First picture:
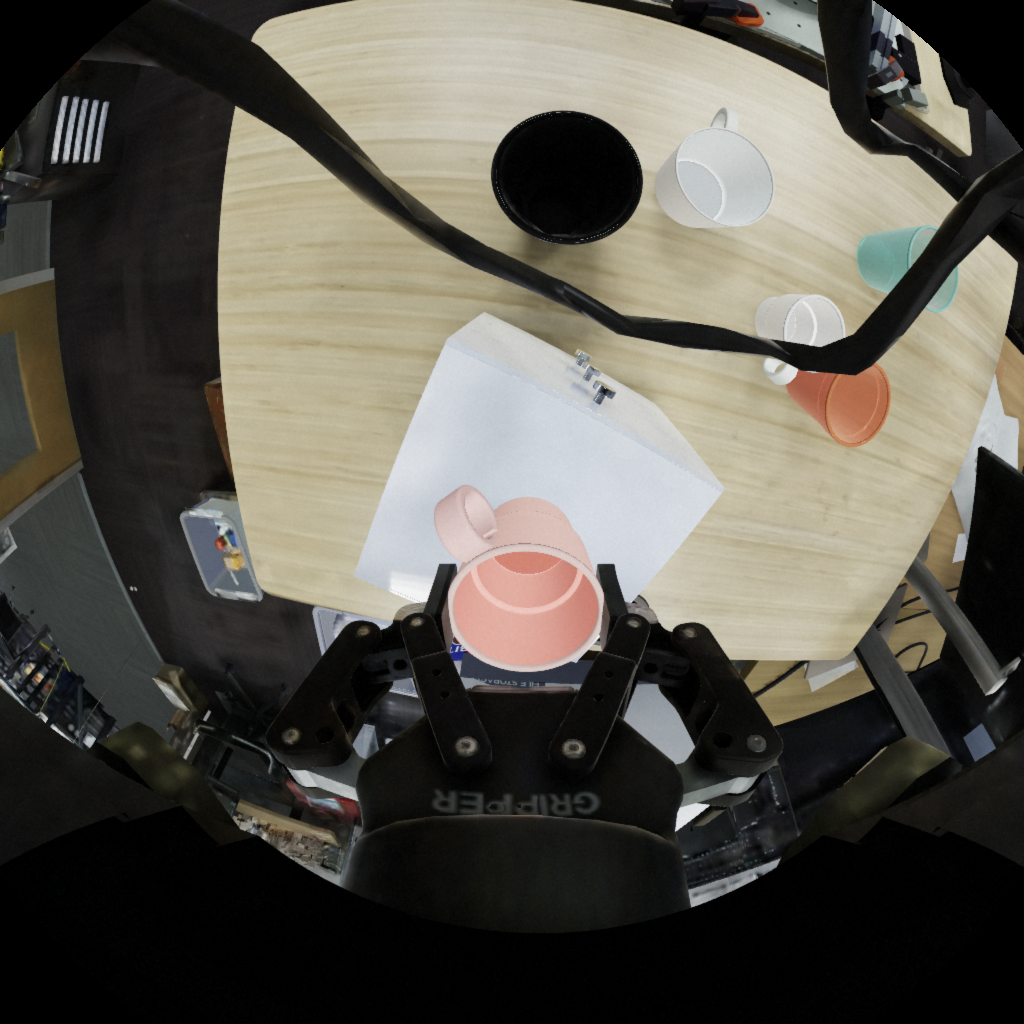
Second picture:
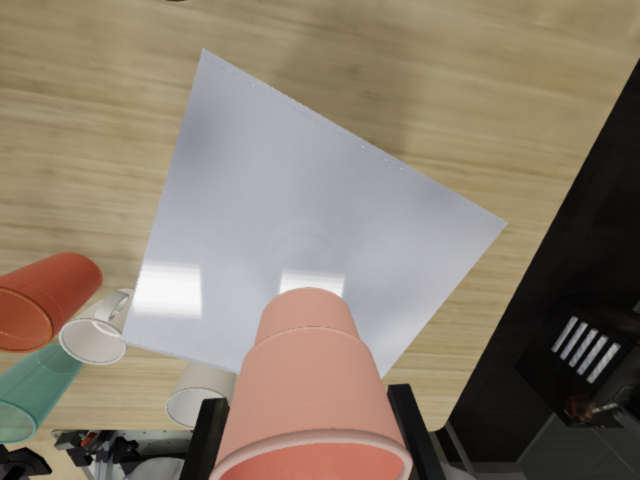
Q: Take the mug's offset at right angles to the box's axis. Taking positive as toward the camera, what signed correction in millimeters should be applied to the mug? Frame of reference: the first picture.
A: -11 mm

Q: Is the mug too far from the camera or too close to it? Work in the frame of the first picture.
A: Too close to the camera, by 11 mm.

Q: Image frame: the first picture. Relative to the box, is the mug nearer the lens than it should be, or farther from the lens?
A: Nearer

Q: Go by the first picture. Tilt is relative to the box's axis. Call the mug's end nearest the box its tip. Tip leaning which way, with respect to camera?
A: Away from the camera.
